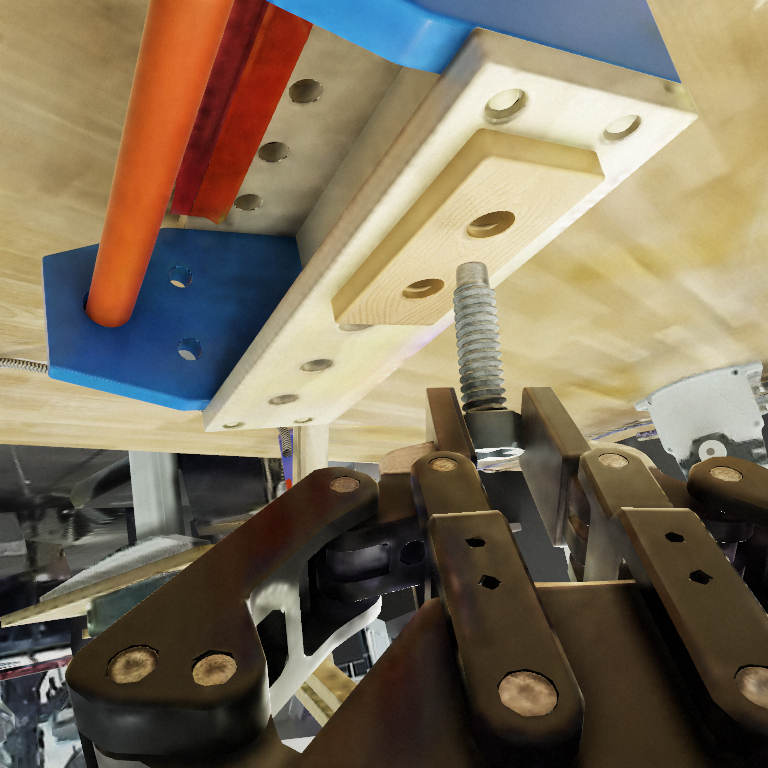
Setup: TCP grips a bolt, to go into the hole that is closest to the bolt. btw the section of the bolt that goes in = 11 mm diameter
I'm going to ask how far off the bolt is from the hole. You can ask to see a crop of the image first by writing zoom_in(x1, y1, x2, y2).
zoom_in(340, 170, 610, 440)
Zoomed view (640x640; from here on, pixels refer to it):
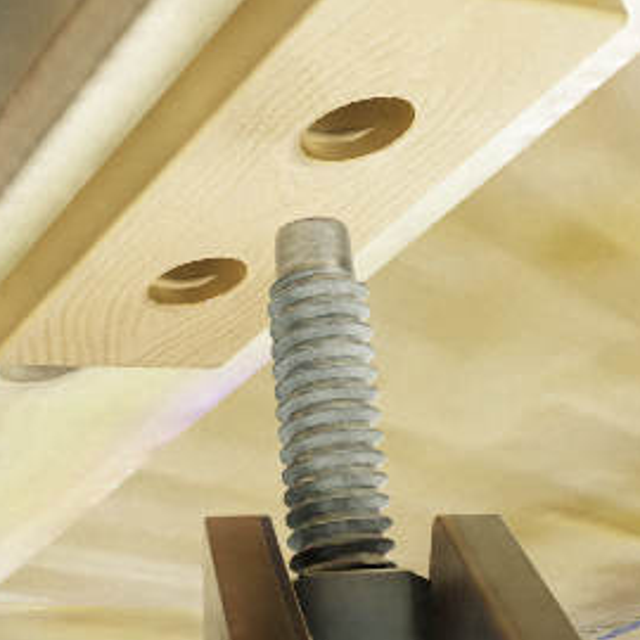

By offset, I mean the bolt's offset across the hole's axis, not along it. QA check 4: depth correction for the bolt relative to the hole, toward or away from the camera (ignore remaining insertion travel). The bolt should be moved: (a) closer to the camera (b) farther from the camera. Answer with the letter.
b

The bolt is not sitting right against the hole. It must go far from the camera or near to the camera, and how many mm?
Far from the camera, by 2.4 mm.

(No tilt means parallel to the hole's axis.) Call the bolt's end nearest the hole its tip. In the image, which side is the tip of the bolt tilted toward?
Right

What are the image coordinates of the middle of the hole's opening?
x=358, y=131

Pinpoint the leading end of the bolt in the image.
x=311, y=230

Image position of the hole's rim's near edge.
x=351, y=103

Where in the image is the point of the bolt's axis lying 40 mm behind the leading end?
x=343, y=574

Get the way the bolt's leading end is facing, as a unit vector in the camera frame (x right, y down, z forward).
[-0.05, -0.96, 0.28]

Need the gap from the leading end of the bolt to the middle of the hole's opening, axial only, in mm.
11.2 mm

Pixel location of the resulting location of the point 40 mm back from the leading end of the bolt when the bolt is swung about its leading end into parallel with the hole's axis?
x=405, y=562

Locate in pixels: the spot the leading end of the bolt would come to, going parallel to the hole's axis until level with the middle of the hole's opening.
x=286, y=144

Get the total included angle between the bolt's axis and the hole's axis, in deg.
9°
